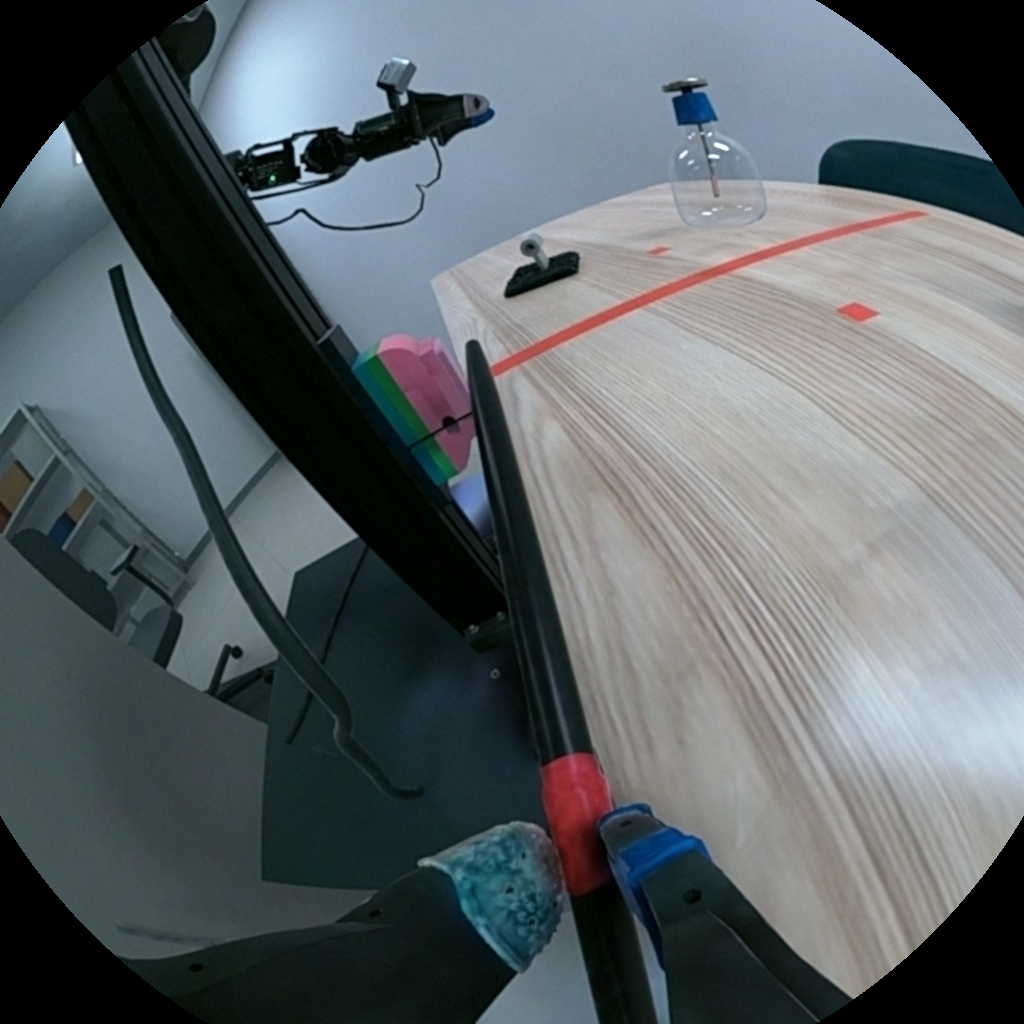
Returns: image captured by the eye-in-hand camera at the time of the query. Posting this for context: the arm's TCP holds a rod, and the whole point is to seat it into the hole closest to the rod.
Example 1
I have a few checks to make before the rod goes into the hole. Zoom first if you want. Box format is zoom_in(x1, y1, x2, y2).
zoom_in(440, 160, 650, 370)
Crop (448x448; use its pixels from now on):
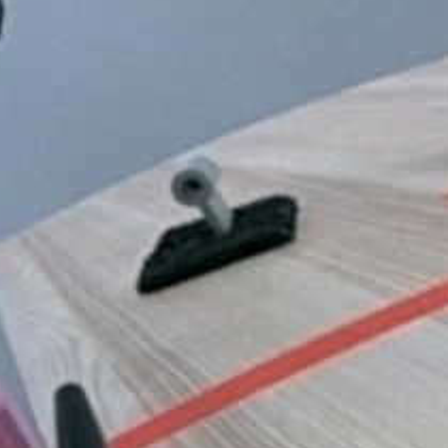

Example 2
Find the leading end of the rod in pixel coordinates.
[69, 392]

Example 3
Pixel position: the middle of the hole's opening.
[191, 188]

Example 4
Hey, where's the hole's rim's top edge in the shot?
[191, 177]

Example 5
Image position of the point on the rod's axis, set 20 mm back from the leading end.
[78, 435]

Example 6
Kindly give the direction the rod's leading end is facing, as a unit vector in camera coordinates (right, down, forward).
[-0.17, -0.76, 0.63]

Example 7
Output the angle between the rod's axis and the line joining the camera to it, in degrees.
27 degrees

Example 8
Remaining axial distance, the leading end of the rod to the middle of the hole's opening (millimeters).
Unclear from nearly end-on: about 210 to 254 mm. A look from the side would settle it.

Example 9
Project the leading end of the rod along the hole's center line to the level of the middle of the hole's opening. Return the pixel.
[200, 176]

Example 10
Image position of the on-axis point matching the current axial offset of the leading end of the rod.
[51, 415]

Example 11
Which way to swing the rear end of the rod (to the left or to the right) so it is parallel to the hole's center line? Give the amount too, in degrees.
Left, 20 degrees

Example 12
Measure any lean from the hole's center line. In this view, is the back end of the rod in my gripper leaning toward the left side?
No

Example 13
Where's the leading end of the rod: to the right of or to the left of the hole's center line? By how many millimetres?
Right, 4 mm

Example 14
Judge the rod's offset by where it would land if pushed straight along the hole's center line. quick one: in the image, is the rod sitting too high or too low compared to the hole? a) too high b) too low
a
